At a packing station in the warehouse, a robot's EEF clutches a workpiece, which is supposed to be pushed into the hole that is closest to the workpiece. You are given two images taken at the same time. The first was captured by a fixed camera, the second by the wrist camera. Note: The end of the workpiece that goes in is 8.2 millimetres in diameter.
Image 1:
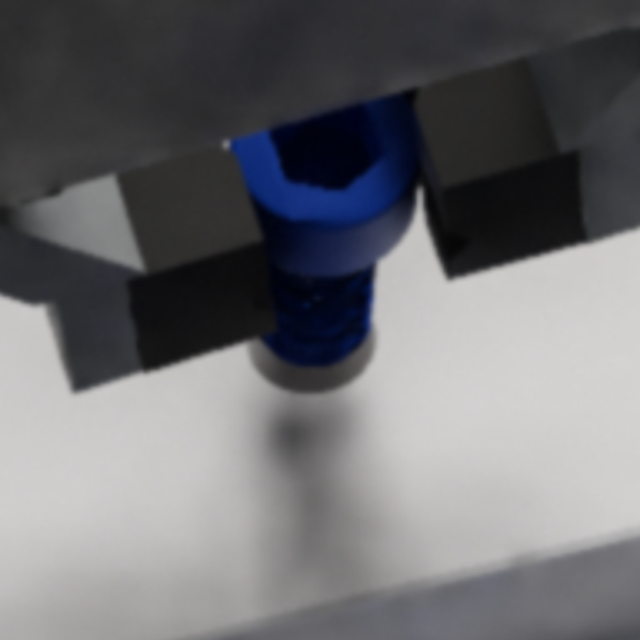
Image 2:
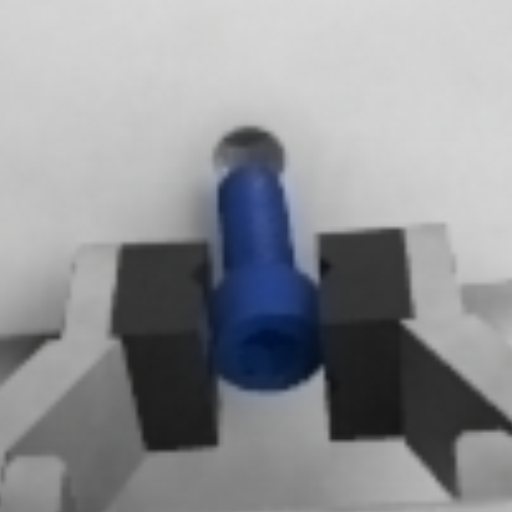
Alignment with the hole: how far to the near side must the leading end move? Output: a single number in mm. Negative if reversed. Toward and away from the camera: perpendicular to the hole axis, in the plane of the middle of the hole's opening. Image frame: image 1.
-1.6
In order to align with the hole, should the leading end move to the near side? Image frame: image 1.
no
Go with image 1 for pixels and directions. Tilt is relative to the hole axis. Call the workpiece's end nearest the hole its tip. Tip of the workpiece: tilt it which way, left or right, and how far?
2.8° to the right
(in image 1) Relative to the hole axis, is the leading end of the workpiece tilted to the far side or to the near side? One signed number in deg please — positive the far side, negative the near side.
11.7
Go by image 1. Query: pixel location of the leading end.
(313, 317)
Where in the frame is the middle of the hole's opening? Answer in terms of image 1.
(311, 340)
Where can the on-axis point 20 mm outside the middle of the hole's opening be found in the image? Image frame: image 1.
(303, 168)
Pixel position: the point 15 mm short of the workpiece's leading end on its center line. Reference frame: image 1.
(319, 225)
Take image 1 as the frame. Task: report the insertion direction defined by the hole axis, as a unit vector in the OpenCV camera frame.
[0.01, 0.55, 0.83]
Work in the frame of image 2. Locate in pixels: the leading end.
(250, 191)
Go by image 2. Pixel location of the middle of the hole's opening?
(248, 161)
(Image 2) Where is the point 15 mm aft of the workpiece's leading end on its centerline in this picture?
(260, 273)
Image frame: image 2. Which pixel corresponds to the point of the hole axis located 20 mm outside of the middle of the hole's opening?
(258, 239)
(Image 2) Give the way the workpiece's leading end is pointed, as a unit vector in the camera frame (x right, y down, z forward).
[-0.10, -0.65, 0.75]
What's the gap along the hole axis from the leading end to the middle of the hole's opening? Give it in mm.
4.9 mm
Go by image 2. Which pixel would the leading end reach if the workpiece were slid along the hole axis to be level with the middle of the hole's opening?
(248, 173)
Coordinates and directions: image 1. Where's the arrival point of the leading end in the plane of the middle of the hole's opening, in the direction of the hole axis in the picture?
(314, 358)
